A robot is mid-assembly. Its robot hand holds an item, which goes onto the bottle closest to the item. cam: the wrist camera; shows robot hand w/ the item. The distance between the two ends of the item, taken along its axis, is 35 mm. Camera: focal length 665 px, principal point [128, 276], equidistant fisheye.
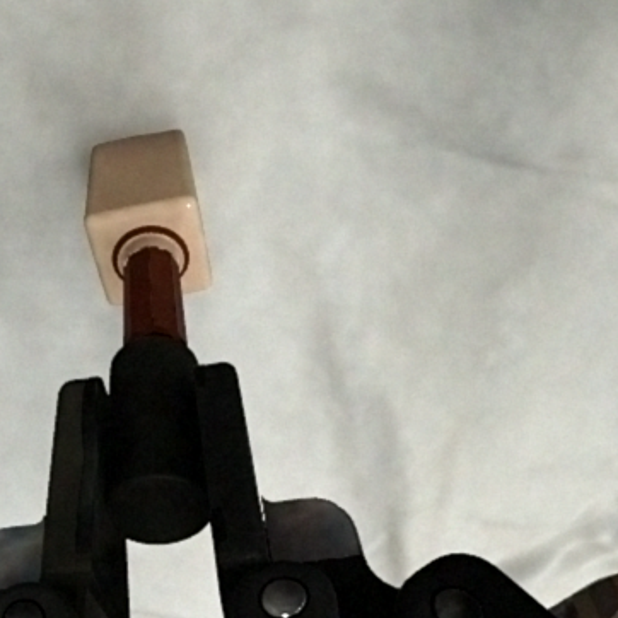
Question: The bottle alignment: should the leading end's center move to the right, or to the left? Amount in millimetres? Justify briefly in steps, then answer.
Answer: Leading end at [154, 371], bottle at [155, 350]
Gap along the axis ≈ 6.4 mm
Pushed straight on, it lands at [153, 348]
Its miss has a component of 2.0 px to the left
Scale that way ≈ 5.11 px/mm
Offset = 2.0 / 5.11 = 0.4 mm
Final answer: Right, 0.4 mm
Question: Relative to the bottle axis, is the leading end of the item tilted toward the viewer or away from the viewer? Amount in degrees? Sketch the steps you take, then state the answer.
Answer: Leading end at [154, 371]
30 mm back along its center line: [157, 490]
If it were straight, that would be at [160, 501]
The difference has a component of 10.1 px toward the viewer
At about 3.72 px/mm, that's 10.1 / 3.72 = 2.7 mm
Its tail end leans asin(2.7 / 30) = 5° that way, so its leading end points away from the viewer
Final answer: Away, 5 degrees
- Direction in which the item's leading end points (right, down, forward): [0.01, -0.50, 0.87]
